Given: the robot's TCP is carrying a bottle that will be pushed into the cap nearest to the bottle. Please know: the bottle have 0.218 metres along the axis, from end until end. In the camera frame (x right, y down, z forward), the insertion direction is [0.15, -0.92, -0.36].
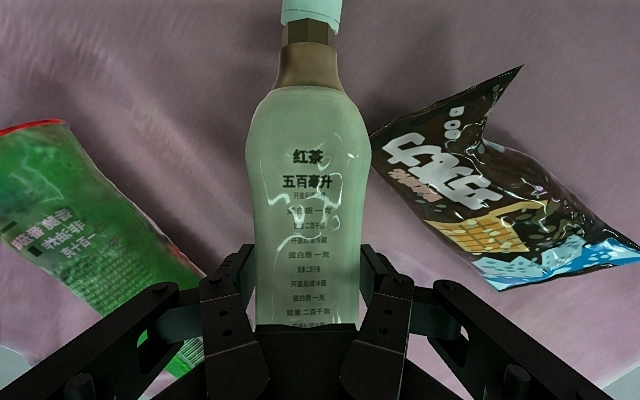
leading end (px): (308, 32)
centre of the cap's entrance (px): (309, 28)
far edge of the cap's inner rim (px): (308, 33)
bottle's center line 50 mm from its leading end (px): (307, 136)
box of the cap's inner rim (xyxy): [284, 20, 334, 35]
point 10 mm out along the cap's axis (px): (306, 49)
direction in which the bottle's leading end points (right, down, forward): [0.01, -0.99, -0.11]
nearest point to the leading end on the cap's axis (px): (308, 38)
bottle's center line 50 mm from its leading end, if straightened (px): (296, 134)
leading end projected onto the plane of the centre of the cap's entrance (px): (309, 21)

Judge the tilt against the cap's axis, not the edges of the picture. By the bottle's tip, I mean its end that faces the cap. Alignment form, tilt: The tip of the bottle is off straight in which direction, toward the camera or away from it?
The tip is off straight by 16° away from the camera.

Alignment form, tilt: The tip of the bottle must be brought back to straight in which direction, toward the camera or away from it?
The tip must be brought back 16° toward the camera.

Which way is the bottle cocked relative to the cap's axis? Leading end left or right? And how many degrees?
left, 7°

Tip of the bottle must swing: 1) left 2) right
2

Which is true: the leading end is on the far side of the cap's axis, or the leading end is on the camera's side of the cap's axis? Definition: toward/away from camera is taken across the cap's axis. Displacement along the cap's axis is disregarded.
camera's side
